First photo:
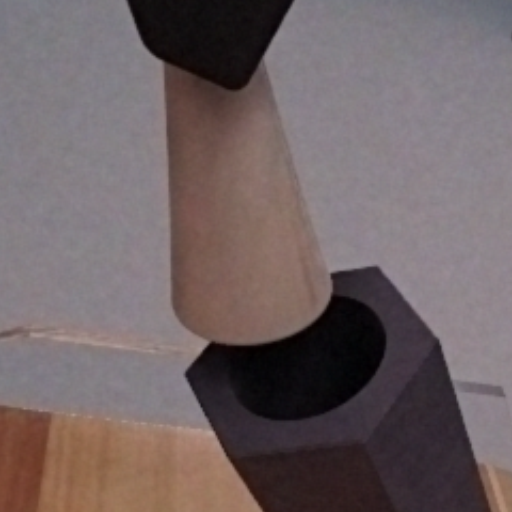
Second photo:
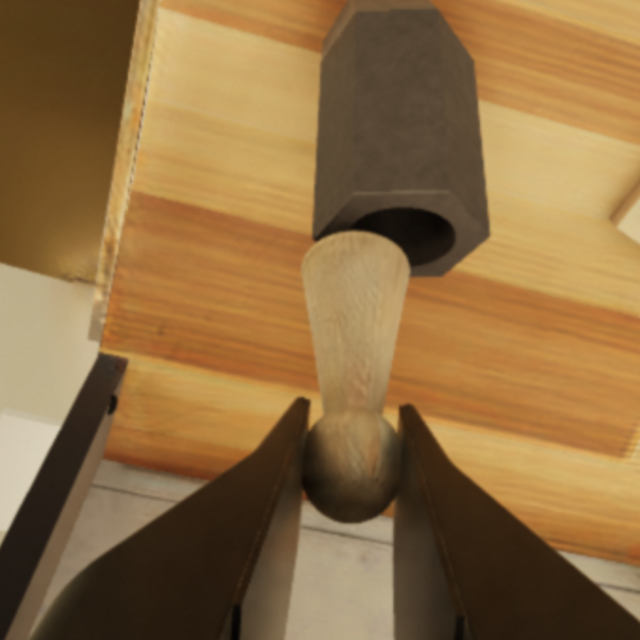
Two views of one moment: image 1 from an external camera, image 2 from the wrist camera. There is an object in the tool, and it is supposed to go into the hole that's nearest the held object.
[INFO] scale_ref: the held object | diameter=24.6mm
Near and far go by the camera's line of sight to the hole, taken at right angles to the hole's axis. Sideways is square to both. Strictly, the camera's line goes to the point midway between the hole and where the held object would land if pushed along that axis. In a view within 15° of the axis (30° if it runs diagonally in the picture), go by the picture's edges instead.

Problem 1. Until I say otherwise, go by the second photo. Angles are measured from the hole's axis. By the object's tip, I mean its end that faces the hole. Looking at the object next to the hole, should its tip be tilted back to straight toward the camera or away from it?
Its tip should be tilted back toward the camera.
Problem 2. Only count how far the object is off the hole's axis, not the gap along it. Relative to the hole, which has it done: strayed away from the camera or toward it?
away
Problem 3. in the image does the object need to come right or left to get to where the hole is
right
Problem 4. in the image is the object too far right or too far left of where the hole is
too far left
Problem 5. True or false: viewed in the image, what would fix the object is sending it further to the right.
True
